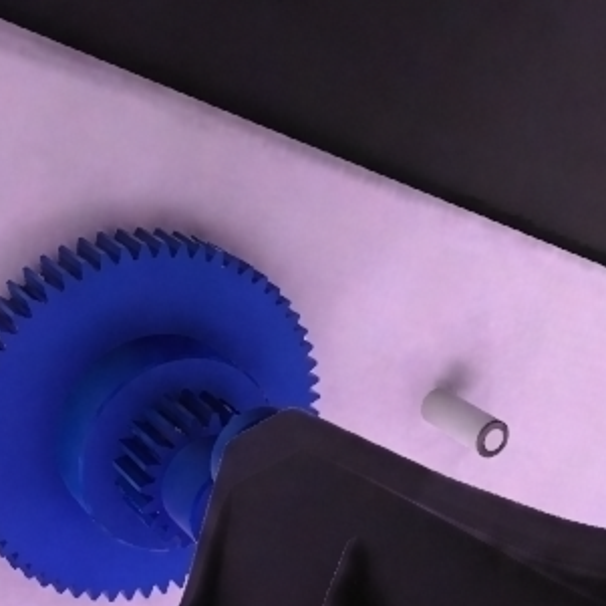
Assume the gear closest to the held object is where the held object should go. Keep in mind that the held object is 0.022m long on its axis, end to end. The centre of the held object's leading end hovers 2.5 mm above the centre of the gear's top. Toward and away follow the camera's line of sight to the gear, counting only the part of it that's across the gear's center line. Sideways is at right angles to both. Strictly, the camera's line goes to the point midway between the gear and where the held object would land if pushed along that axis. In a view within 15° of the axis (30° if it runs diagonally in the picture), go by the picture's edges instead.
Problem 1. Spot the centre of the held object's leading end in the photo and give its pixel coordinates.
x=258, y=455
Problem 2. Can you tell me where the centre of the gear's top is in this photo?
x=240, y=510
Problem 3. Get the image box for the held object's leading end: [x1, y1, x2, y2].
[209, 405, 304, 504]
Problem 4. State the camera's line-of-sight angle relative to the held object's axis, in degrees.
33
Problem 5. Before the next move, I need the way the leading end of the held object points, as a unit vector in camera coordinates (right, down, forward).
[-0.51, -0.35, 0.78]
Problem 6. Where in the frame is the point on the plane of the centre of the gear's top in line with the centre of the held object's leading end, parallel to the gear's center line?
x=249, y=448
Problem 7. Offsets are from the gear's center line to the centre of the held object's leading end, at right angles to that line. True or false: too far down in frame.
False
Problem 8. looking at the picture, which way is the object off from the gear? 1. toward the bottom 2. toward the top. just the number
2
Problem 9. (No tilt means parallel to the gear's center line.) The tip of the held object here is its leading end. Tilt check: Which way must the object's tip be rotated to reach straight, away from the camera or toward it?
The tip must be rotated 4° toward the camera.
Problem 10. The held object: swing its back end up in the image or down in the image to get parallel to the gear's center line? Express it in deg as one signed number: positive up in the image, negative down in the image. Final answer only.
0
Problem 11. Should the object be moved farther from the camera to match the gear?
Yes
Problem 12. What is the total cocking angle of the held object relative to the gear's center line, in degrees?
4
